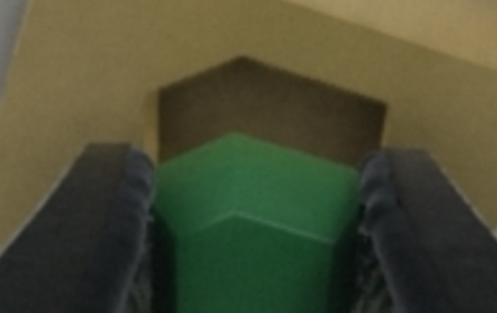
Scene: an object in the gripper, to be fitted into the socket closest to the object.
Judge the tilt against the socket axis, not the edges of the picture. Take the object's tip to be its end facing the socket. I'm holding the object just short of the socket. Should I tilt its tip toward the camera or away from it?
Toward the camera.
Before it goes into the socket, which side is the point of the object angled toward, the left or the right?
It's angled toward the left.
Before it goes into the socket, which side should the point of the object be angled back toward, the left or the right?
It should be angled back toward the right.
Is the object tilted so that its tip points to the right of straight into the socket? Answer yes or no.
no
